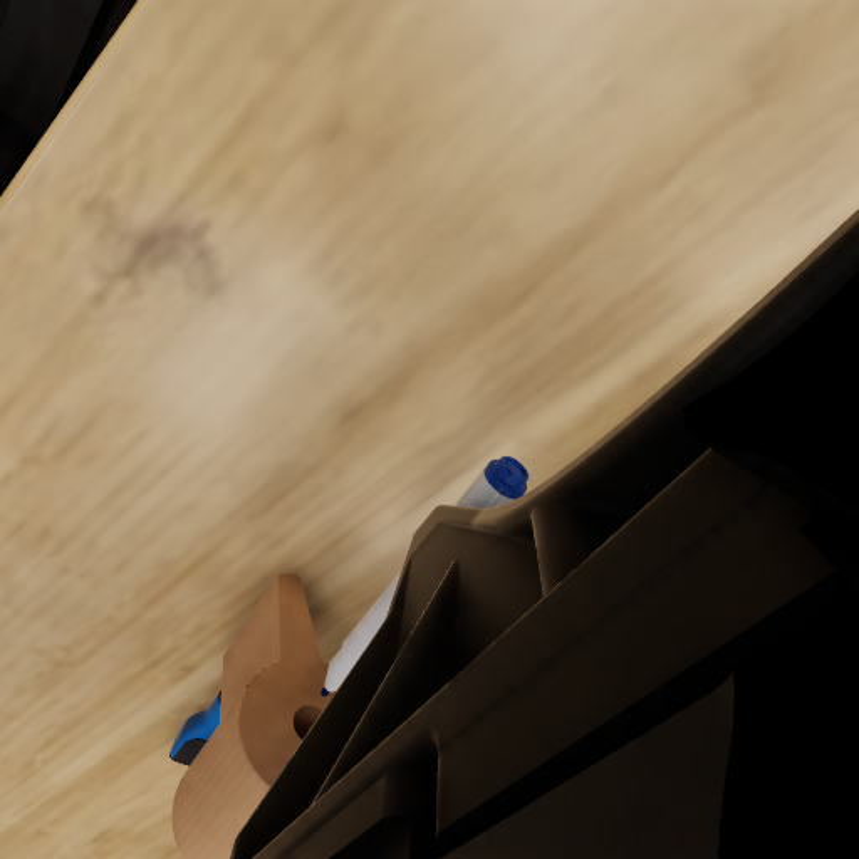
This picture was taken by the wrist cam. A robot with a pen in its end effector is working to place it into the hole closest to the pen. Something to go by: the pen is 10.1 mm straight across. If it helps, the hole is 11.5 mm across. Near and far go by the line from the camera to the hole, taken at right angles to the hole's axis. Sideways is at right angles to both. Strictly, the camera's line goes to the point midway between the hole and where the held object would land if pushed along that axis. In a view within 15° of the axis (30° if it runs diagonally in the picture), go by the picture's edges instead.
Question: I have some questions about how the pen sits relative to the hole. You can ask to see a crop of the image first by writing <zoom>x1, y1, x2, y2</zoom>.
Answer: <zoom>250, 610, 440, 800</zoom>
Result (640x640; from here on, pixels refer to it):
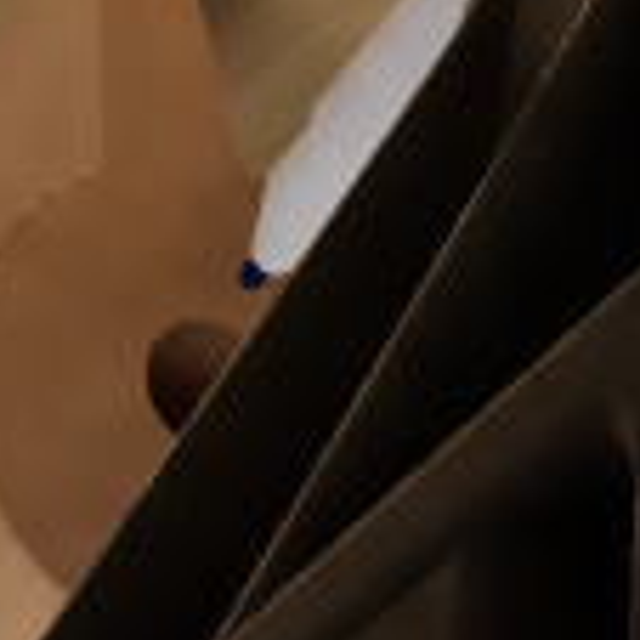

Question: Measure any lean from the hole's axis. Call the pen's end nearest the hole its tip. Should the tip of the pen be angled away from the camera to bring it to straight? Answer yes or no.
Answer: no

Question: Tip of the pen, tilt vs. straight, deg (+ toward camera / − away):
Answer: -4°

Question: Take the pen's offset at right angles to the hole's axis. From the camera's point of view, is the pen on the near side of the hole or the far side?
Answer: The far side.

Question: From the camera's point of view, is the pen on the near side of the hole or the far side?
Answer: The far side.
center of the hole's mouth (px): [207, 383]
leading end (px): [247, 281]
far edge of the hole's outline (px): [243, 339]
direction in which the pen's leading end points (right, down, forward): [-0.51, 0.72, 0.47]
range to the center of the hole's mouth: 19.3 cm
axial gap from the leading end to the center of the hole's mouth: 9 mm
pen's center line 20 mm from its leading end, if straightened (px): [357, 147]
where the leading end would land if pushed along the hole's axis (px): [200, 339]
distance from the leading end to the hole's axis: 4 mm
